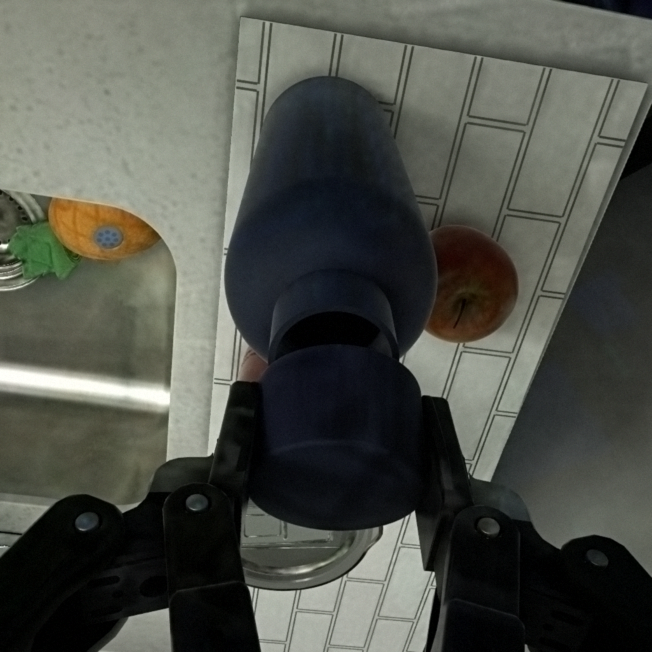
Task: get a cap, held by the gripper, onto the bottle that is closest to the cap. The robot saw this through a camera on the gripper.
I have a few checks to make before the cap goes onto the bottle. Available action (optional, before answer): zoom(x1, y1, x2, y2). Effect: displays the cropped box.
zoom(230, 280, 530, 580)
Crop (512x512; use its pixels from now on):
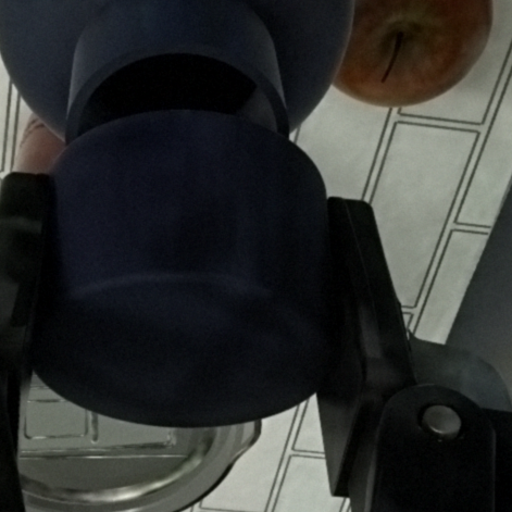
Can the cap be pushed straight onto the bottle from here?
Not yet. Tilt the cap's rear end 3 degrees right and 16 degrees toward the camera, pivoting on its leading end. Shift the cap 0.8 mm left. Then slide it straight on.
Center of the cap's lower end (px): [185, 197]
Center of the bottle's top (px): [177, 139]
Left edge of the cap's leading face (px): [45, 196]
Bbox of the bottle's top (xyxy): [66, 43, 289, 226]
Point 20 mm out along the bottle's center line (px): [180, 217]
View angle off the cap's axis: 54 degrees
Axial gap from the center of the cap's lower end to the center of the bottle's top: 14.6 mm
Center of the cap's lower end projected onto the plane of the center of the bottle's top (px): [182, 141]
